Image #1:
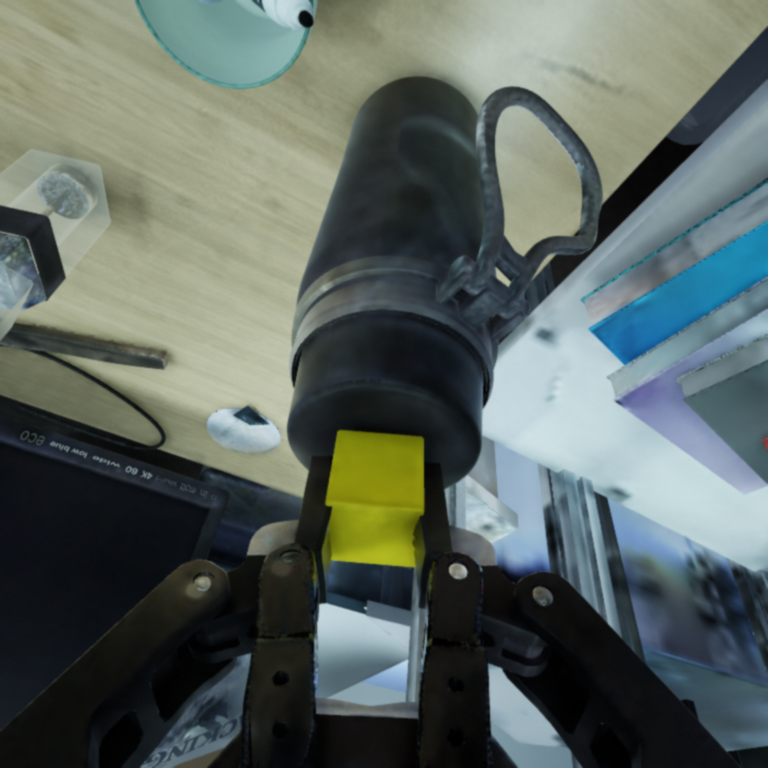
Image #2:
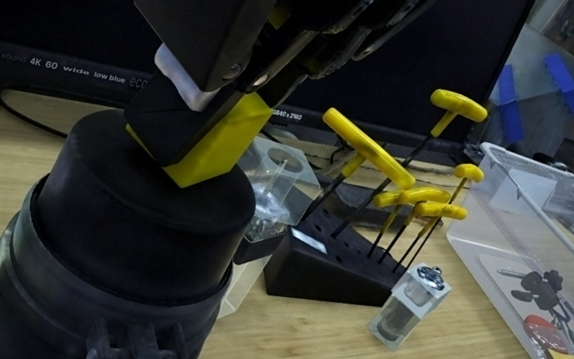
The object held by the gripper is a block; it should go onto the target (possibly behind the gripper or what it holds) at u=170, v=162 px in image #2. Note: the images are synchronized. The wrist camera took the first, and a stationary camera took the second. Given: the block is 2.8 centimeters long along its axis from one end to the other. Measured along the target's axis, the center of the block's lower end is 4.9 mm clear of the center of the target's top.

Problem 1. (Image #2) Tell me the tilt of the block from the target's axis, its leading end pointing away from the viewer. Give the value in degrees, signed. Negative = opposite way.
+5
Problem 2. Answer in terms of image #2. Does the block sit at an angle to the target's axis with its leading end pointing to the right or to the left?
left
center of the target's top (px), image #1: (382, 450)
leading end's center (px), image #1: (380, 462)
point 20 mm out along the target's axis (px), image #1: (377, 504)
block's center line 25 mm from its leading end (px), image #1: (373, 526)
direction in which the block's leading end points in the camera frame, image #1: [0.07, -0.62, 0.78]
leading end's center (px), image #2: (178, 151)
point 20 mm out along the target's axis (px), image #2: (196, 112)
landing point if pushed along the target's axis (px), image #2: (172, 163)
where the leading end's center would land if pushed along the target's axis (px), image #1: (381, 449)
